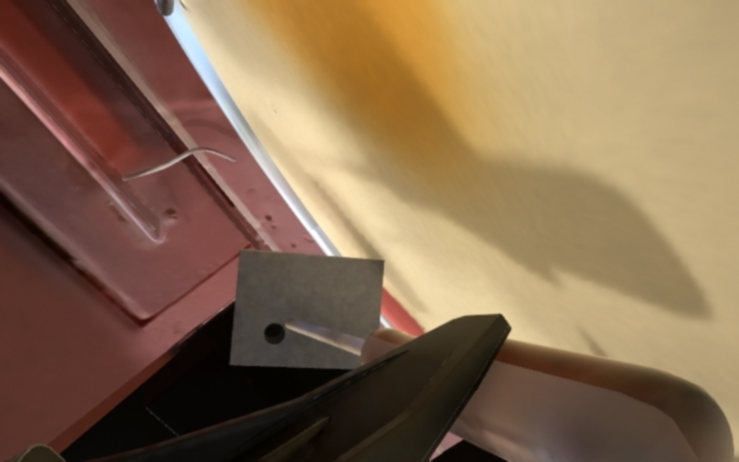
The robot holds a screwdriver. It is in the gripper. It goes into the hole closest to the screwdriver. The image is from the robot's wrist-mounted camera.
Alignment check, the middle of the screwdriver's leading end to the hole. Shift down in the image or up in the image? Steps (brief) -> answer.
Leading end at (290, 323), hole at (274, 333)
Gap along the axis ≈ 14.8 mm
Pushed straight in, it lands at (287, 319)
Its miss has a component of 13.9 px up in the image
Scale that way ≈ 2.46 px/mm
Offset = 13.9 / 2.46 = 5.7 mm
=> down
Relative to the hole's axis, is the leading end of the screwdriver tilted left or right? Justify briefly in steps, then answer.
Leading end at (290, 323)
50 mm back along its center line: (343, 341)
If it were straight, that would be at (304, 342)
The difference has a component of 40.3 px right
At about 3.31 px/mm, that's 40.3 / 3.31 = 12.2 mm
Its rear end leans asin(12.2 / 50) = 14° that way, so its leading end points left
=> left
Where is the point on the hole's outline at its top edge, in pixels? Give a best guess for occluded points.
(274, 323)
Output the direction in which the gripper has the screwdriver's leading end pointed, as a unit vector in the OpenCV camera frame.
[-0.45, 0.04, 0.89]
